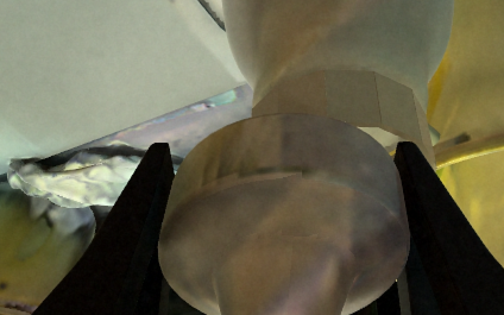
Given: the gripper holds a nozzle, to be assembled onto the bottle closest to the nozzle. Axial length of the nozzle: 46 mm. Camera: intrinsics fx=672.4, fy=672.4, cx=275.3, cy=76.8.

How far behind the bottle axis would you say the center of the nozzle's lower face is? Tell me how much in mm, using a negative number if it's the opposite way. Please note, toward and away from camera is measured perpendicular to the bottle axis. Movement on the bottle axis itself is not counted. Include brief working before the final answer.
Leading end at (285, 193), bottle at (341, 179)
Gap along the axis ≈ 7.0 mm
Pushed straight on, it lands at (285, 164)
Its miss has a component of 18.1 px toward the viewer
Scale that way ≈ 2.8 px/mm
Offset = 18.1 / 2.8 = 6.5 mm
So: -6.5
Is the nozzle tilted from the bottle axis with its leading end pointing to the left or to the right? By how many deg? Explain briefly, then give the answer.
Leading end at (285, 193)
20 mm back along its center line: (289, 277)
If it were straight, that would be at (288, 291)
The difference has a component of 2.9 px to the right
At about 5.81 px/mm, that's 2.9 / 5.81 = 0.5 mm
Its rear end leans asin(0.5 / 20) = 1° that way, so its leading end points to the left
So: left, 1 degree
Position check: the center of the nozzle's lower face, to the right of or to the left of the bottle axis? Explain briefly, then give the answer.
Leading end at (285, 193), bottle at (341, 179)
Gap along the axis ≈ 7.0 mm
Pushed straight on, it lands at (285, 164)
Its miss has a component of 55.1 px to the left
Scale that way ≈ 4.89 px/mm
Offset = 55.1 / 4.89 = 11.3 mm
So: left
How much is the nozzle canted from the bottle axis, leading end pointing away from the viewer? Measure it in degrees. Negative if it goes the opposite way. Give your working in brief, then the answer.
If it were straight, the nozzle would be seen about 57° from end-on
It's seen about 44° from end-on
Its rear end leans 57 - 44 = 13° toward the viewer, so its leading end points away from the viewer
So: 13
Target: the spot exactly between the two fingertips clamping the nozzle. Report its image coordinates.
(283, 159)
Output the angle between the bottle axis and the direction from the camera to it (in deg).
56 degrees
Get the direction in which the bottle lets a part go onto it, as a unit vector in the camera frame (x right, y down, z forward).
[-0.01, -0.73, 0.68]
